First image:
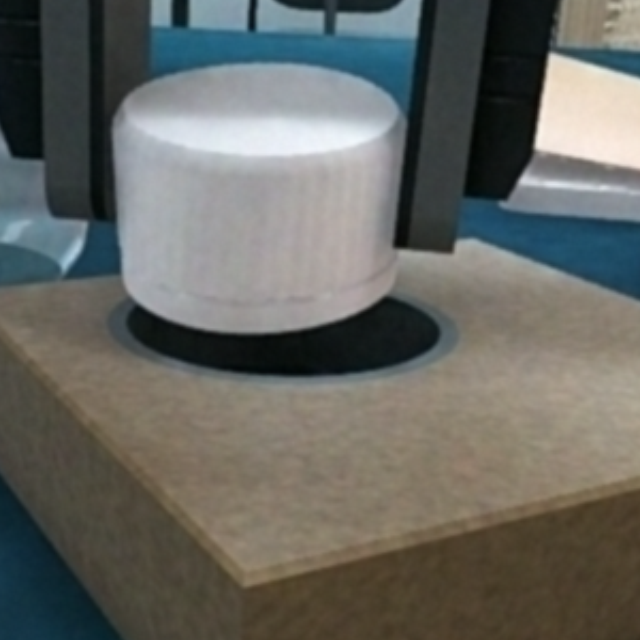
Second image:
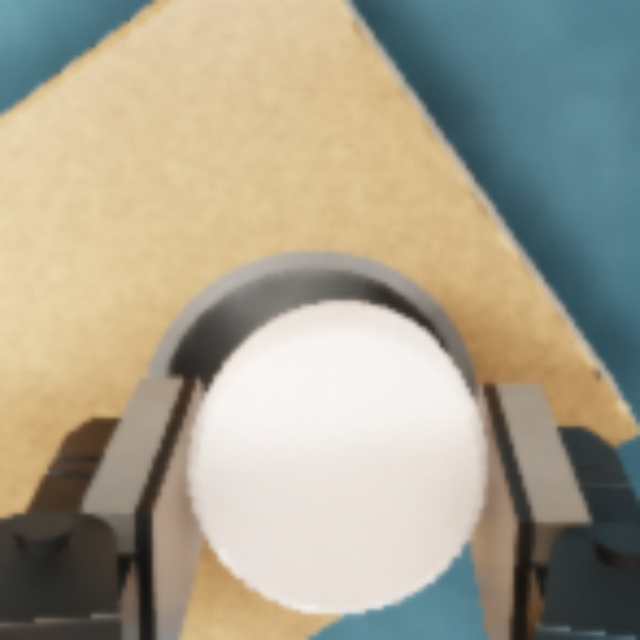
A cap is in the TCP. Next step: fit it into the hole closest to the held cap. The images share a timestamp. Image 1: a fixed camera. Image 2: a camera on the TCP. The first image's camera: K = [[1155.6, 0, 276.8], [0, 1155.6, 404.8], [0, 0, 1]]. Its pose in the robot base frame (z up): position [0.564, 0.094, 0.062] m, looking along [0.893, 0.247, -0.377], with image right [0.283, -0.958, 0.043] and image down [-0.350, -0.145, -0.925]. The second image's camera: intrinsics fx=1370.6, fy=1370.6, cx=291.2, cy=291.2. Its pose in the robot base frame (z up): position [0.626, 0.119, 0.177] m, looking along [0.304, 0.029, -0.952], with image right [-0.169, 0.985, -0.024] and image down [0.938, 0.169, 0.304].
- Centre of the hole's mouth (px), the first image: (283, 322)
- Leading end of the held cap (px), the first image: (258, 271)
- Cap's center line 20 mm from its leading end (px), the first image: (262, 107)
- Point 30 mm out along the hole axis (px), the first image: (295, 63)
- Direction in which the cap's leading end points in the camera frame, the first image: [-0.03, 0.83, 0.55]
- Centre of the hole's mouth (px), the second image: (309, 410)
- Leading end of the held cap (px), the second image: (336, 431)
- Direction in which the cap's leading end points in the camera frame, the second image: [0.03, -0.11, 0.99]
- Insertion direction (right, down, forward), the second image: [0.02, -0.30, 0.95]
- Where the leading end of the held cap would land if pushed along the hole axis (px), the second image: (336, 412)
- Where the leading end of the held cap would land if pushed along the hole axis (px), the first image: (257, 319)
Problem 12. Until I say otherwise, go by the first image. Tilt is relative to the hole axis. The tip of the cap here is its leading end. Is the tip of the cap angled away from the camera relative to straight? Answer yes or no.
yes
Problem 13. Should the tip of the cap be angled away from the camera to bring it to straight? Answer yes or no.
no
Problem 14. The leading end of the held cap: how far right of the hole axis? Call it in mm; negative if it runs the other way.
-3
